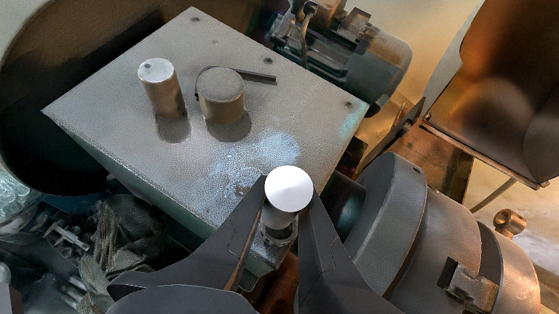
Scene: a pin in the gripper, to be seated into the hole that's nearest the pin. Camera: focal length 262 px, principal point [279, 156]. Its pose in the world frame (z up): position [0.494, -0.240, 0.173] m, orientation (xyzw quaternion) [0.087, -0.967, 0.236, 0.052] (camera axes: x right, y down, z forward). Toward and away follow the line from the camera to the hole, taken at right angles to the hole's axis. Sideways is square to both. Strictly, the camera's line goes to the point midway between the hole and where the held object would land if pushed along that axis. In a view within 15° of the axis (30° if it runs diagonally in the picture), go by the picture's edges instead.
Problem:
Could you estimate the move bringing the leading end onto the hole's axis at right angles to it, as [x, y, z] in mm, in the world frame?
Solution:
[-3.4, 3.7, 0.0]

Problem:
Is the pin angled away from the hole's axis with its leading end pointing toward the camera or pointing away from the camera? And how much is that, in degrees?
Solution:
Away, 1.1 deg

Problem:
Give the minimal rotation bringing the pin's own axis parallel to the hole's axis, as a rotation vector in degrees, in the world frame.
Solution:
[1, -1, 0]

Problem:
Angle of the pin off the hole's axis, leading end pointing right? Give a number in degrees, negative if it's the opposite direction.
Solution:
0.5

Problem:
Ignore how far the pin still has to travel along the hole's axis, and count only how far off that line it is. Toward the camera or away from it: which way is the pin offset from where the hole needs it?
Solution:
Away

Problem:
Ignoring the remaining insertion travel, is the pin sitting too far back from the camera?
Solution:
Yes.

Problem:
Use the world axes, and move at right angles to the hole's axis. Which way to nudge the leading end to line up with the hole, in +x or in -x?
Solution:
-x

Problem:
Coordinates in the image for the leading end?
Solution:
[277, 212]

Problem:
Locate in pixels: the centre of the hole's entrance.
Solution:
[280, 222]

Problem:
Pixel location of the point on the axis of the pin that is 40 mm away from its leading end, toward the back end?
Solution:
[287, 191]

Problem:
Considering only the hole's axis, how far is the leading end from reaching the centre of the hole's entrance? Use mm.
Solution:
6.4 mm

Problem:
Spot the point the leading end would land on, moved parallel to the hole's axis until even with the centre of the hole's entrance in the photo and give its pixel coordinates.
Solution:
[275, 215]
